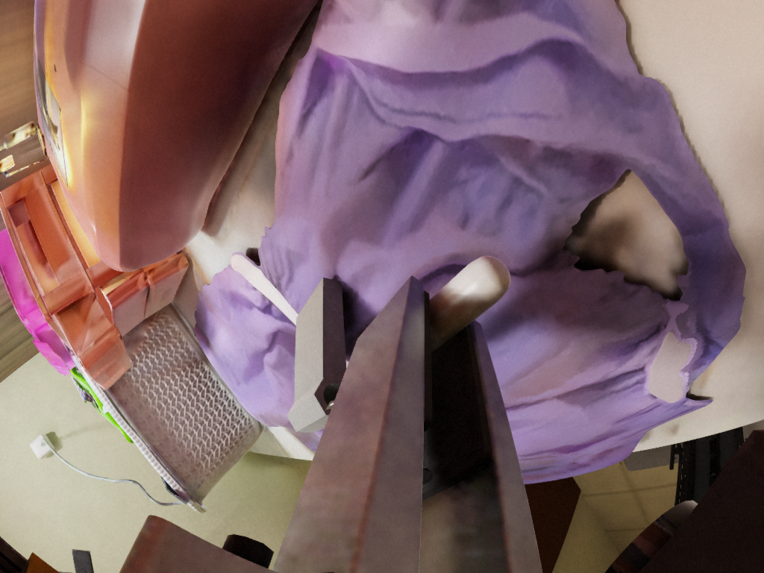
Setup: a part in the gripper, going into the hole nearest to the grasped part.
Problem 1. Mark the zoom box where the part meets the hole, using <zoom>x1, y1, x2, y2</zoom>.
<zoom>270, 360, 380, 470</zoom>
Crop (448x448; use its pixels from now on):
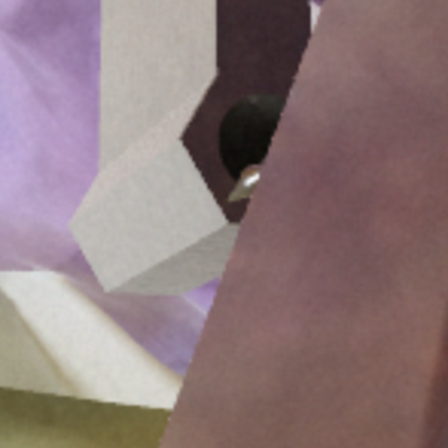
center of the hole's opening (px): (269, 145)
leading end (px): (229, 200)
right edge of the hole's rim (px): (320, 153)
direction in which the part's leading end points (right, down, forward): [-0.53, 0.57, 0.62]
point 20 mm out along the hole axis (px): (353, 88)
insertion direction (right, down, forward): [-0.46, 0.49, 0.74]
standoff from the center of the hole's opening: 2.8 mm
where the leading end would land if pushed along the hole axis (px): (219, 206)
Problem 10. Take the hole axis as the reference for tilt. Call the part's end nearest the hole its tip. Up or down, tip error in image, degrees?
Down 7°
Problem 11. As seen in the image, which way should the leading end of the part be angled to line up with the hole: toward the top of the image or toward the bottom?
top
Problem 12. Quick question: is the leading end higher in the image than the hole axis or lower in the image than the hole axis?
lower
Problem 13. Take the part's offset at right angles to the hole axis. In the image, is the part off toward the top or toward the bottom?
Bottom
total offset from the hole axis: 8.3 mm
